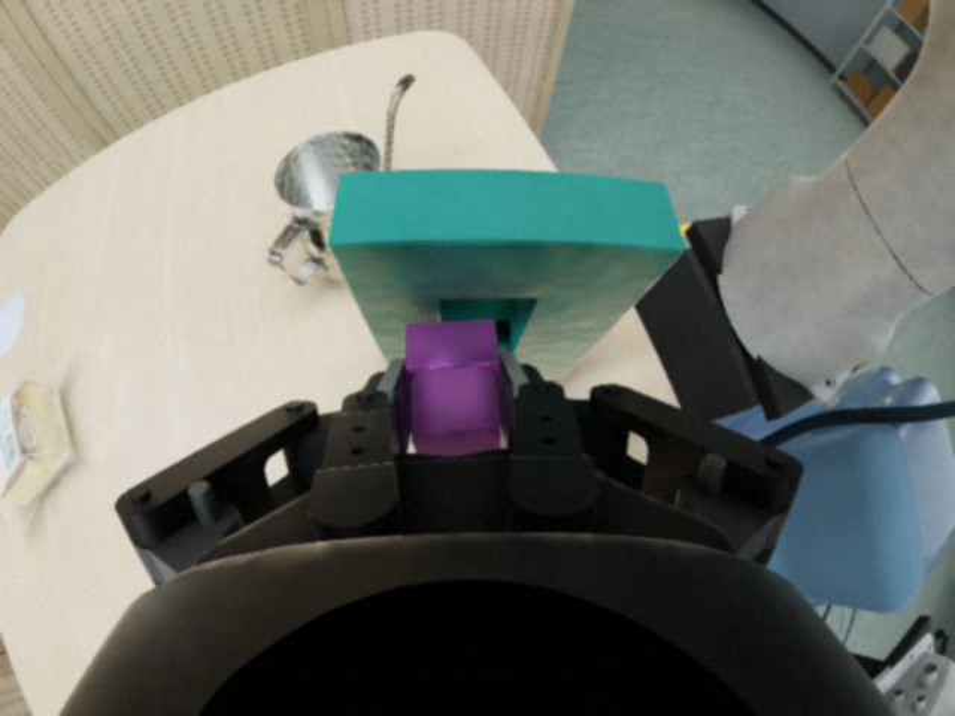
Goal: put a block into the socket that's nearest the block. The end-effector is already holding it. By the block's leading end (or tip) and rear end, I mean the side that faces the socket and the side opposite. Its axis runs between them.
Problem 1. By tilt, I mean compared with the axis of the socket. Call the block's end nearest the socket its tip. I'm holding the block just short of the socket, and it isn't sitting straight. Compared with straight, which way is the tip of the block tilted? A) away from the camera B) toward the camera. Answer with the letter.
A

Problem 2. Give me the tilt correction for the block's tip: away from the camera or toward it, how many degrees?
Toward the camera, 14°

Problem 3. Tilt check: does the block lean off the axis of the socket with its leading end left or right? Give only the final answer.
Left

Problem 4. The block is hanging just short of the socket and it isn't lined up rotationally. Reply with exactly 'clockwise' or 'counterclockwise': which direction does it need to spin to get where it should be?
clockwise
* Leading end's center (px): [453, 367]
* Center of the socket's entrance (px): [481, 333]
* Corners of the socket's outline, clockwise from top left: [437, 299], [538, 298], [511, 356], [441, 358]
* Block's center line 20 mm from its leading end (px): [455, 412]
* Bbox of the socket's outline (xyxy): [437, 298, 538, 358]
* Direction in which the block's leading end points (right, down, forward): [-0.07, -0.85, 0.52]
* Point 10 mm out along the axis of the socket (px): [482, 355]
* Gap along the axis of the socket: 15 mm
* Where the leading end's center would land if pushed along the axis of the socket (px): [452, 332]
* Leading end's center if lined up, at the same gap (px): [483, 368]
